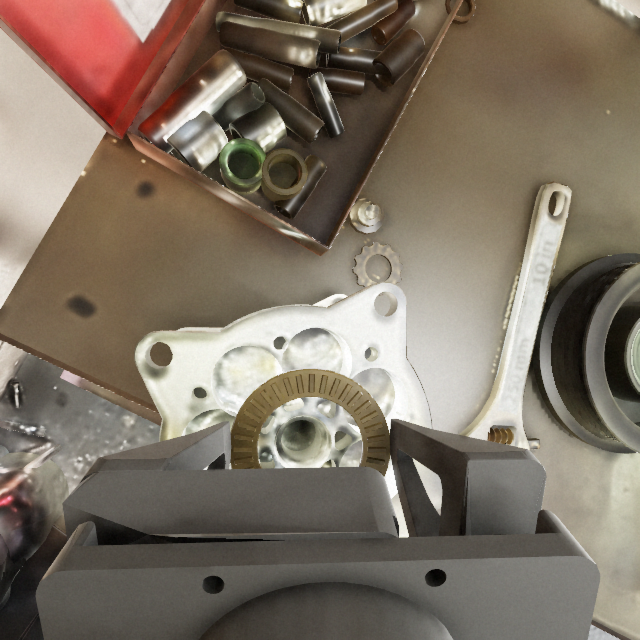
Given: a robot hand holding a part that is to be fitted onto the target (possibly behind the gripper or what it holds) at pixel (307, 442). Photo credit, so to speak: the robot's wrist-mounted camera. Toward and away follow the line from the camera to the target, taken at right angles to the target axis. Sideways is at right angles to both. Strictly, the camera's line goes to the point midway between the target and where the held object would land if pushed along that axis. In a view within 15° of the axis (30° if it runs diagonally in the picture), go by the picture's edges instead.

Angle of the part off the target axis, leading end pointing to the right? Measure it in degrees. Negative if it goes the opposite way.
8.7
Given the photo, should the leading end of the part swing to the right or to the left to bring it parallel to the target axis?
left
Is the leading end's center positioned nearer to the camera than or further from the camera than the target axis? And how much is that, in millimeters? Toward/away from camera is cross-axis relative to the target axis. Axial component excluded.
nearer, 0.6 mm
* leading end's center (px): (310, 447)
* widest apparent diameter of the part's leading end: 161 px
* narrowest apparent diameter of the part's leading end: 155 px
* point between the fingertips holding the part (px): (310, 434)
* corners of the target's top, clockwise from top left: (126, 338), (410, 275), (466, 533), (195, 622)
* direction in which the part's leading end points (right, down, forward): [-0.04, -0.08, 1.00]
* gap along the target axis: 9.6 mm
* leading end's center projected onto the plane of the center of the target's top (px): (306, 441)
